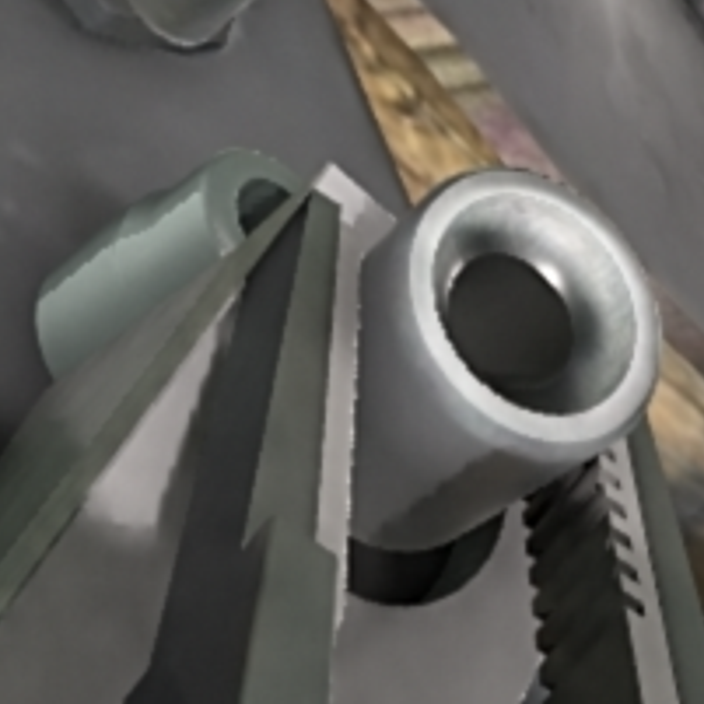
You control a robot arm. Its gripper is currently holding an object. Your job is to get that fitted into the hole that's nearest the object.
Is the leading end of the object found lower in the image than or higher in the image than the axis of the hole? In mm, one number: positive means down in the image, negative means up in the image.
-3

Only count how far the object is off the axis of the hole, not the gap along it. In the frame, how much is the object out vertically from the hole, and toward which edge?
3 mm, toward the top edge

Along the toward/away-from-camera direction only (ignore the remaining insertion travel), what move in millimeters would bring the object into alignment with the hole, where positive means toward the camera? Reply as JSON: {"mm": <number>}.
{"mm": 2}

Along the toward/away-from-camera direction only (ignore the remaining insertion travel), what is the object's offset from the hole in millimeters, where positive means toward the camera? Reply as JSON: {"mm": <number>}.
{"mm": -2}

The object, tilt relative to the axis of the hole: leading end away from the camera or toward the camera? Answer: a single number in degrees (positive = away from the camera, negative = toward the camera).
+2

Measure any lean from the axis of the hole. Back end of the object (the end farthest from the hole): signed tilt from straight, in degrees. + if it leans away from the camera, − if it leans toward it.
-2°

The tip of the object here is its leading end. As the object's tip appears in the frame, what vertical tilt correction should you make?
Tip tilted up
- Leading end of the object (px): (389, 414)
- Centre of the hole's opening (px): (387, 455)
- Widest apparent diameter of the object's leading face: 271 px
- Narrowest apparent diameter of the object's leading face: 222 px
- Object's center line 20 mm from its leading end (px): (467, 353)
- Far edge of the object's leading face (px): (482, 361)
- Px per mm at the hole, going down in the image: 10.2
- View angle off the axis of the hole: 30 deg
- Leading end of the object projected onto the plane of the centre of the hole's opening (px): (383, 418)
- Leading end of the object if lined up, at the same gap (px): (392, 451)
